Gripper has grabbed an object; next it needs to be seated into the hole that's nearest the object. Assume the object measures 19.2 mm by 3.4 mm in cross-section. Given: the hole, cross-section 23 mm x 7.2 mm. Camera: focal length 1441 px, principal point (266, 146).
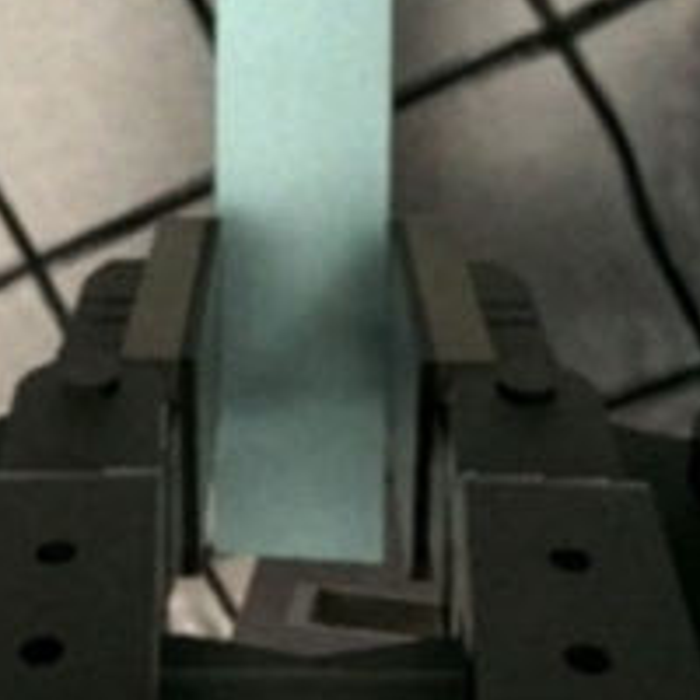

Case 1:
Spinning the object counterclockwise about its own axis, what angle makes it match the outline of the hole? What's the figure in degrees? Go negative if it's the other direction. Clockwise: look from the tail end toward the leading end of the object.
-3

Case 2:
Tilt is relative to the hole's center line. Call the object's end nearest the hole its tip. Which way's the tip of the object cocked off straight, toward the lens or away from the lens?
Toward

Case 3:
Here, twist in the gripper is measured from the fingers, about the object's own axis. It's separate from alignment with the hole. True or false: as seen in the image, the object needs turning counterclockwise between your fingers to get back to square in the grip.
True

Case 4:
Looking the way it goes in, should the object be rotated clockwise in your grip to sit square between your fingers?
No

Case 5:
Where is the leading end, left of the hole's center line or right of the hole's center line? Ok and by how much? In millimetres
12.9 mm left

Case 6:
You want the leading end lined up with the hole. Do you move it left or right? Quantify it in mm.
12.9 mm right

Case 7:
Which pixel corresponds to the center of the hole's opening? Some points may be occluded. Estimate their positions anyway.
(411, 618)

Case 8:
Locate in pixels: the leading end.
(299, 552)

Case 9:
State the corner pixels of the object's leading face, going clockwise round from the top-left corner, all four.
(217, 542), (385, 552), (383, 563), (212, 552)

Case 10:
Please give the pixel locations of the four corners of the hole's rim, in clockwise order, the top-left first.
(316, 587), (514, 613), (512, 650), (306, 623)

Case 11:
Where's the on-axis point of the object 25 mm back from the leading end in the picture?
(301, 333)

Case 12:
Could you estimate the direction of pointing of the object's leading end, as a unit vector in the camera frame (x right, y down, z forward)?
[-0.01, 1.00, 0.08]

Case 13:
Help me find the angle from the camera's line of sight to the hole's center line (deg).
56

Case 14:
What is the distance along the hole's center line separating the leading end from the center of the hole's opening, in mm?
7.8

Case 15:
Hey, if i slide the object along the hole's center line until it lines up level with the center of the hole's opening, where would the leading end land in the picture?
(297, 612)
